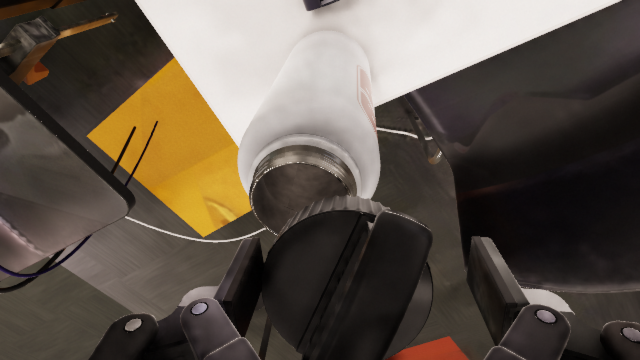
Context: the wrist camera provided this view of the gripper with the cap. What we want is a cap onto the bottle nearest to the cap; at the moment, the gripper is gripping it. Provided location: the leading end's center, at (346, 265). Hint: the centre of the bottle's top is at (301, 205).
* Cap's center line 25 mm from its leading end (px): (344, 294)
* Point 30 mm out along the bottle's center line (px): (293, 244)
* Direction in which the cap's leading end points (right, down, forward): [0.10, -0.21, 0.97]
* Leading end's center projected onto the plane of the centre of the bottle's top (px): (347, 213)
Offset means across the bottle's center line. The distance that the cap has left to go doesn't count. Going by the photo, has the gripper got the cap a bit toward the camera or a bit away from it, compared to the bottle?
A bit away from the camera, 1.5 mm.
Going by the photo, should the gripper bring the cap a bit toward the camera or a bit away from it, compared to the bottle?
A bit toward the camera, 1.5 mm.
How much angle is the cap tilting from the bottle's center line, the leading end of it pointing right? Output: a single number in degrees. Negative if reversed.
3
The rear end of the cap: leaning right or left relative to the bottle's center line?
Left
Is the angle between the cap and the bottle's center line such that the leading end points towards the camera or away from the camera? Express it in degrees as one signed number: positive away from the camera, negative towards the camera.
21
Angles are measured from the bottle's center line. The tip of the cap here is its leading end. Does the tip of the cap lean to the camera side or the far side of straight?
It leans to the far side, by 21°.
